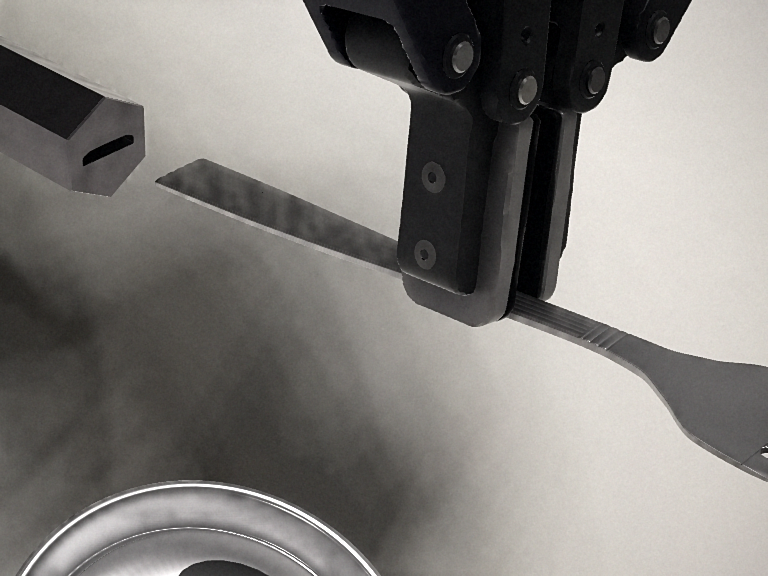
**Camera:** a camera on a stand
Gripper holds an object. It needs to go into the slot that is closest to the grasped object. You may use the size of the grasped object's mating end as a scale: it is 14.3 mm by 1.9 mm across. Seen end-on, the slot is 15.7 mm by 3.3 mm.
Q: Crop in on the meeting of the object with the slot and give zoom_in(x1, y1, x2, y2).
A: zoom_in(0, 0, 400, 400)
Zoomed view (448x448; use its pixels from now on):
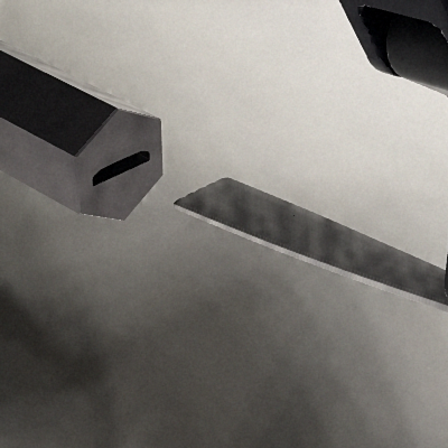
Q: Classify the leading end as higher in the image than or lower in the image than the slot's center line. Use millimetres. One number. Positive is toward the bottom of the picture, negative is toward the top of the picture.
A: -3
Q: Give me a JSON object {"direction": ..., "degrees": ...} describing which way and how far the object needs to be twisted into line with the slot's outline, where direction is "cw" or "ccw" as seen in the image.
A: {"direction": "cw", "degrees": 3}
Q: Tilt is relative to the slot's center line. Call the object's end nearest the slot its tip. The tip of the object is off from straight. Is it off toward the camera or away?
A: away
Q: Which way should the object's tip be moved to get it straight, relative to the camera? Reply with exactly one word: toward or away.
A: toward
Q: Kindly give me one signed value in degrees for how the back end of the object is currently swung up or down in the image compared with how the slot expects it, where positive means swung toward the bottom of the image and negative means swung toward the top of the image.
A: -3°
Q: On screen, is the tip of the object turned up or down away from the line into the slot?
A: down
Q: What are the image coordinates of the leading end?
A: (198, 190)
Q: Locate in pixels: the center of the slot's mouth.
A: (121, 166)
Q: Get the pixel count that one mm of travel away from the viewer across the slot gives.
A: 3.3
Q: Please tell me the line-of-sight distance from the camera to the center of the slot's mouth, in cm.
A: 33.9 cm
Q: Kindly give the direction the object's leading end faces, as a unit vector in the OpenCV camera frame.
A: [-0.72, -0.31, 0.62]
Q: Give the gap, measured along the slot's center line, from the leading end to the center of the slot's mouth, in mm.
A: 21
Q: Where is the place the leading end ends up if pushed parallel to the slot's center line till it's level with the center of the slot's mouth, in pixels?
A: (126, 153)
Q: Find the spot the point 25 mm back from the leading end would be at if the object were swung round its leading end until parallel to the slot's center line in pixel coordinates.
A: (290, 237)
